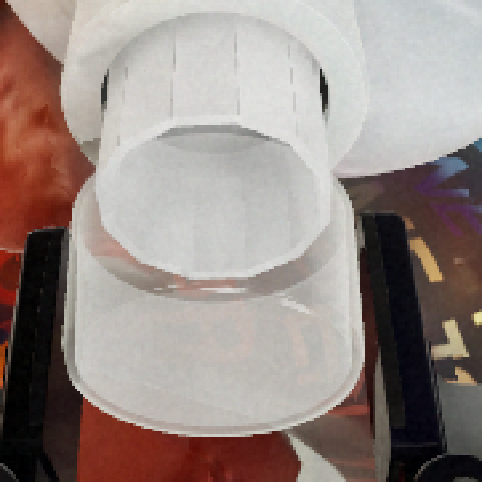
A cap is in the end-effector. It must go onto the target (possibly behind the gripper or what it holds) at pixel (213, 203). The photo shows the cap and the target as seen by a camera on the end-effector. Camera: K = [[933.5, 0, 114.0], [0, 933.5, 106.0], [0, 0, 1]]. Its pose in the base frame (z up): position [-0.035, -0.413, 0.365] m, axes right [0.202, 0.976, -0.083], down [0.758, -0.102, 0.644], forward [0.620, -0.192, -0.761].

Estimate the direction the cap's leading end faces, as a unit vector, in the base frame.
[-0.10, 0.00, -0.99]

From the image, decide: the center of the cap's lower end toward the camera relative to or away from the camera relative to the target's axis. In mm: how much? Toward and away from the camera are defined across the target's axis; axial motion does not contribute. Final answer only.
0 mm

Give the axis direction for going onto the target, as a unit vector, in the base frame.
[0.00, 0.00, -1.00]

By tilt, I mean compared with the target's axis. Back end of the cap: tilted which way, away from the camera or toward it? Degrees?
Away from the camera, 6°

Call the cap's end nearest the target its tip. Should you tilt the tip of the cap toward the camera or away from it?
away

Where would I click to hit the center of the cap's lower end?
(210, 227)

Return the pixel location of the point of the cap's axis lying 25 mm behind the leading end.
(212, 366)

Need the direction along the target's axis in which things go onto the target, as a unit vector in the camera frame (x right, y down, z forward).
[0.08, -0.64, 0.76]

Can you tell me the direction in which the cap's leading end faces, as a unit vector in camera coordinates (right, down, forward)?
[0.06, -0.72, 0.69]

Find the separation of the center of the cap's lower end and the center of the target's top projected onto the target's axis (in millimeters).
5 mm

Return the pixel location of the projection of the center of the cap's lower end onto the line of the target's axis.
(213, 226)

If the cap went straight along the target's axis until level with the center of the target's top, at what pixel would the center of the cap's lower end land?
(210, 204)
